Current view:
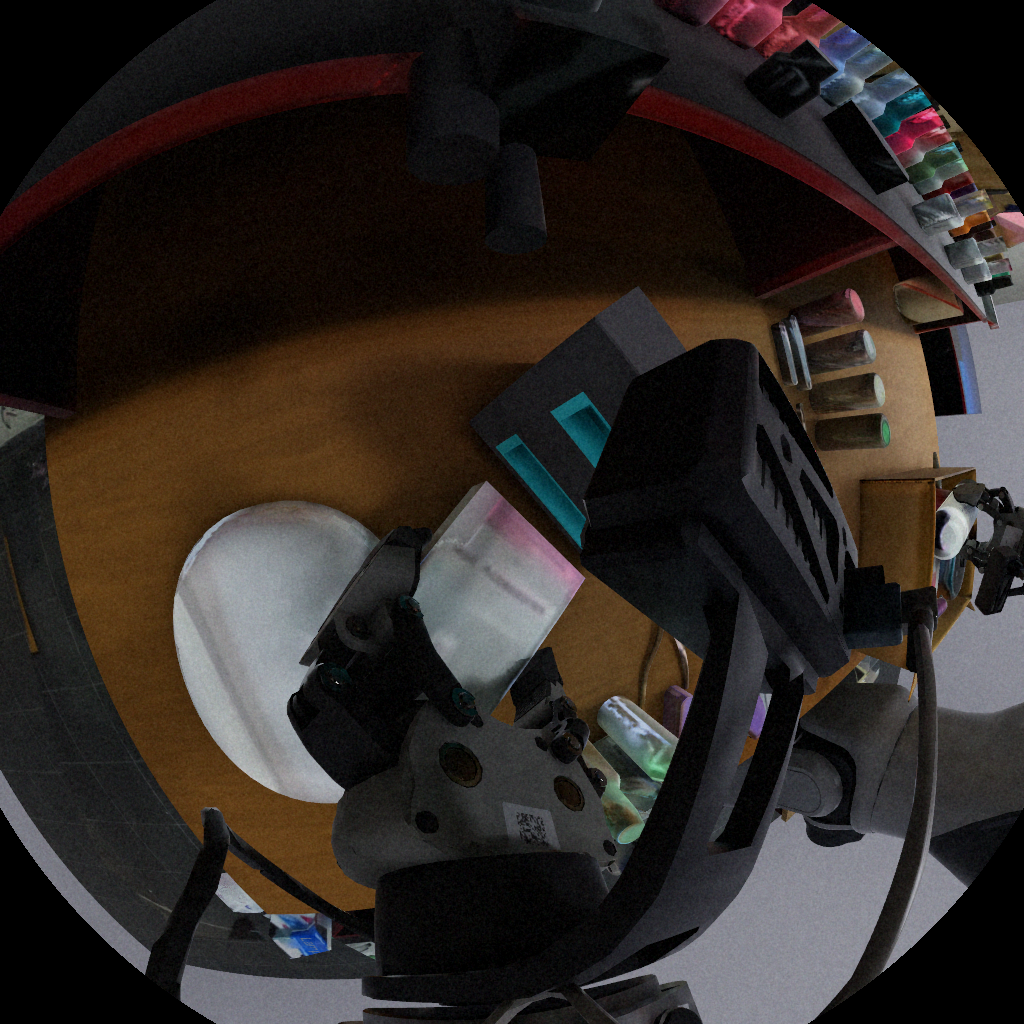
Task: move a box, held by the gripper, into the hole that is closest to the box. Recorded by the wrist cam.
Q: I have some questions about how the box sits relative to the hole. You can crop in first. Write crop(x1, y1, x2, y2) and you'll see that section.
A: crop(350, 350, 720, 720)
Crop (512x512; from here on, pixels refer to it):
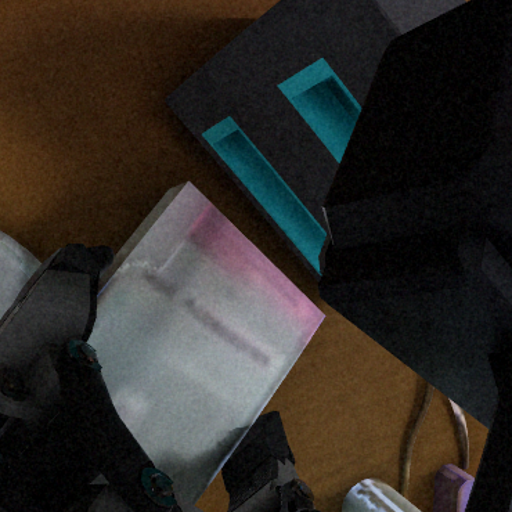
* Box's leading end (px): (248, 253)
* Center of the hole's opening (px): (286, 210)
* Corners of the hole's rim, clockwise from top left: (212, 144), (237, 129), (357, 276), (326, 279)
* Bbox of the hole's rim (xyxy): [212, 129, 357, 279]
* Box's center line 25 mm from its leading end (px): (207, 307)
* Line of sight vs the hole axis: 59°
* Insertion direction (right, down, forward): [0.61, -0.66, 0.43]
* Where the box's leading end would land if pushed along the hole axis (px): (284, 212)

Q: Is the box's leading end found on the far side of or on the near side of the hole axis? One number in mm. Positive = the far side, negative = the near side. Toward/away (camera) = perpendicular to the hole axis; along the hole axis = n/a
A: +1.9

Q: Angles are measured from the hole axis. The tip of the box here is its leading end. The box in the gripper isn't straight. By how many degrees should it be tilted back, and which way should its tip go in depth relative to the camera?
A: 6°, tip away from the camera

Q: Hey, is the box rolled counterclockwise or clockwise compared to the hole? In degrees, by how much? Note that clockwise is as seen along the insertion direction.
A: Clockwise, 1°

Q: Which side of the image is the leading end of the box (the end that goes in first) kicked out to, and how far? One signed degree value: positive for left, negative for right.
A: 3°
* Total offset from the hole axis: 1.9 mm
